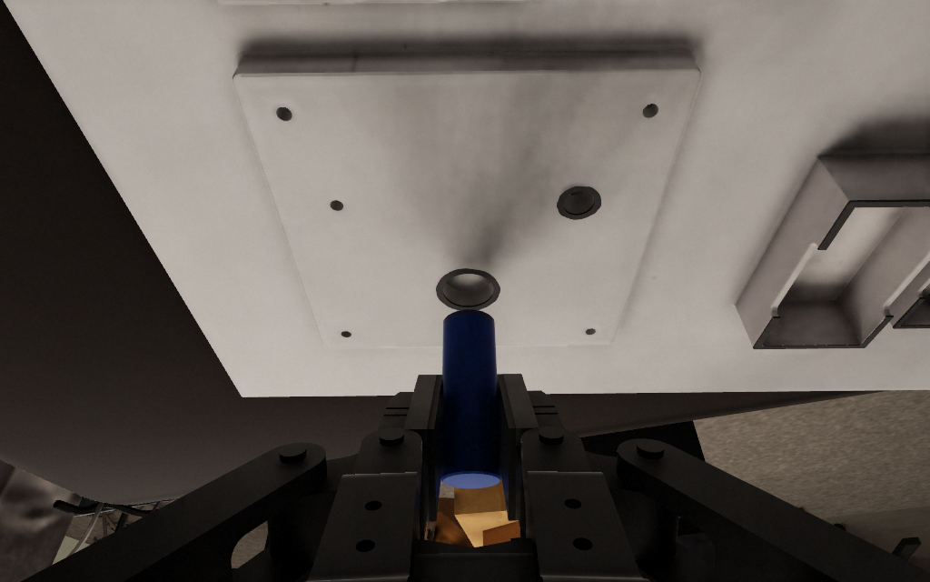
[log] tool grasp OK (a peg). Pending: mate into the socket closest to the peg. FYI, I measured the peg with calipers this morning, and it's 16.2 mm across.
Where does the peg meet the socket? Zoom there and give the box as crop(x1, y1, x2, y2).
crop(250, 210, 570, 530)
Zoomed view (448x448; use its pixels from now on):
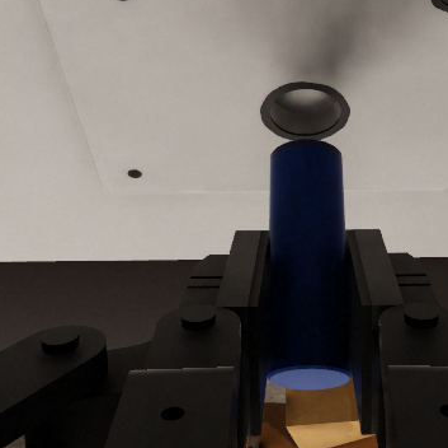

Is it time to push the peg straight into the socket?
No. Swing the peg's rear end 8° closer to the camera, pivoting on its leading end. Shift the peg 3.1 mm farther from the camera. Then guide it straight in.

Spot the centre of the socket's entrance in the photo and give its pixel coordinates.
[305, 113]

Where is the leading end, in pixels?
[306, 156]

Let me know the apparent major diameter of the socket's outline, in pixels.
71

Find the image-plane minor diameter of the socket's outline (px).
46

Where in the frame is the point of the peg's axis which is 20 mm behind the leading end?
[307, 238]

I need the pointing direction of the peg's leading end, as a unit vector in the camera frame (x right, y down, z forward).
[-0.01, -0.83, 0.55]

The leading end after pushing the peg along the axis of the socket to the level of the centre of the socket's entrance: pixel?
[305, 104]

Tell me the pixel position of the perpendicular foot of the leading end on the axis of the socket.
[306, 164]

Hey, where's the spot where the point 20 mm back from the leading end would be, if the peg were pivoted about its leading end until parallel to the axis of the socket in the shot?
[307, 232]
